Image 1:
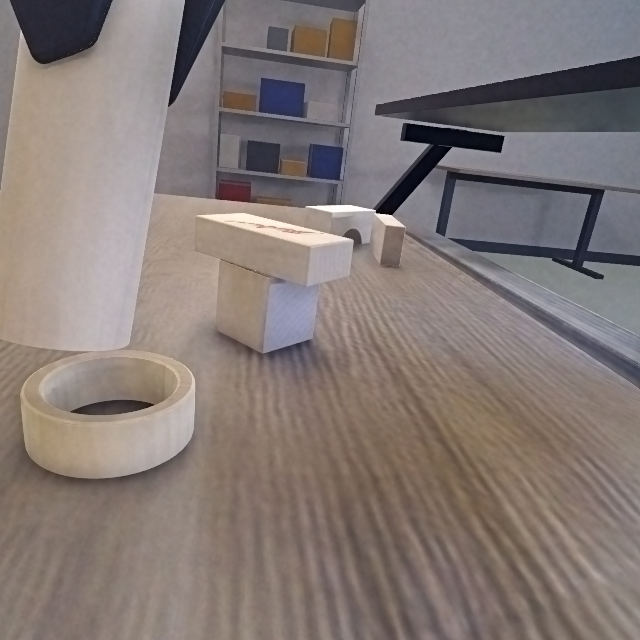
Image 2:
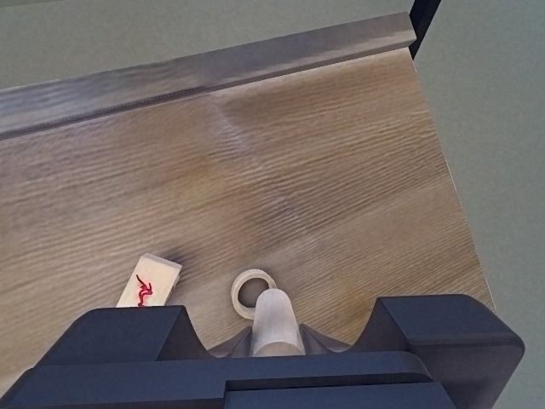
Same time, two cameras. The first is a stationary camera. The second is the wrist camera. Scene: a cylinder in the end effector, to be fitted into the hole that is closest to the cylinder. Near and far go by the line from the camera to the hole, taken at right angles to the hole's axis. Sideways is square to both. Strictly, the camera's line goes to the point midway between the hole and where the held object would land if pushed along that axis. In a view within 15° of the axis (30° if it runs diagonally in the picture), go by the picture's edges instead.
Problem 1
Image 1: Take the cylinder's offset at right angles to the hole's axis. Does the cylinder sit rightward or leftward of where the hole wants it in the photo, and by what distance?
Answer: Leftward, 11.3 mm
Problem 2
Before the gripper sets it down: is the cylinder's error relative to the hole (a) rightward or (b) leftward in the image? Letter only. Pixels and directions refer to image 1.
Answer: b
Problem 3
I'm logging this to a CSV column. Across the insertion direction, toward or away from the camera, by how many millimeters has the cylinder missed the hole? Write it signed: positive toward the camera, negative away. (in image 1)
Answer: 7.0
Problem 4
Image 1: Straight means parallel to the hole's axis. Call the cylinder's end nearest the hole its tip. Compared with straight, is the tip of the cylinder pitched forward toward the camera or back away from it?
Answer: The tip is pitched forward toward the camera.
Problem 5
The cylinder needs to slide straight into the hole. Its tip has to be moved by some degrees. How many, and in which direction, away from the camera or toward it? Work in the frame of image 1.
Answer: 9.6 degrees, away from the camera.
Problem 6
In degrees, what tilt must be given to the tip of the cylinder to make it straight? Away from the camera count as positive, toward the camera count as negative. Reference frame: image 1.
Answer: +9.6°
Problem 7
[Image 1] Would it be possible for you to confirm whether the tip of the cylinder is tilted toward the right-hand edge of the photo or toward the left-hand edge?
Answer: It is tilted toward the left-hand edge.
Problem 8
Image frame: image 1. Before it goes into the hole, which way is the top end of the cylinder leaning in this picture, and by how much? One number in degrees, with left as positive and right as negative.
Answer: -9.8°
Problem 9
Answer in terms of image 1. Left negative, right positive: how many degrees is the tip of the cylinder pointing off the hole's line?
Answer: -9.8°
